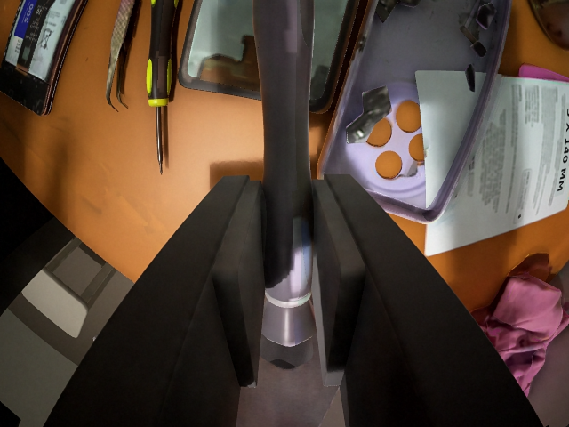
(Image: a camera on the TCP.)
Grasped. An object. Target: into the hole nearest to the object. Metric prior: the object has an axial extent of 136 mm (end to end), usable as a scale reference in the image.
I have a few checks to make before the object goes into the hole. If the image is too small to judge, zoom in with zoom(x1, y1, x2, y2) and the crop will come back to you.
zoom(80, 97, 410, 427)
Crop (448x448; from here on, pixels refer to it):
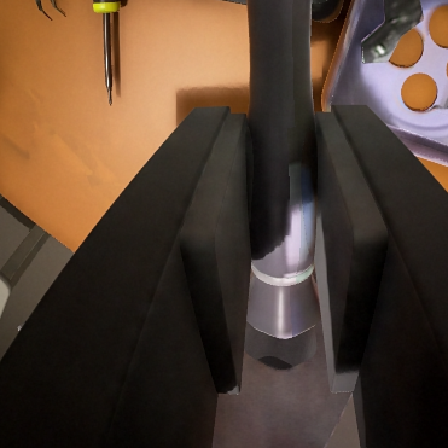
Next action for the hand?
Swing the object's back end 8° right, pivoting on its leading end. Move the object 0.5 mm to the far side. Then push it straight in.
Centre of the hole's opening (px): (279, 336)
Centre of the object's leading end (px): (283, 311)
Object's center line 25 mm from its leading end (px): (282, 224)
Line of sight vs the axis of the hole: 35°
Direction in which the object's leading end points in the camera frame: [0.02, 0.91, 0.41]
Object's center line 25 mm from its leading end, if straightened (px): (299, 227)
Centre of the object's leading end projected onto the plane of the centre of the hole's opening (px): (278, 338)
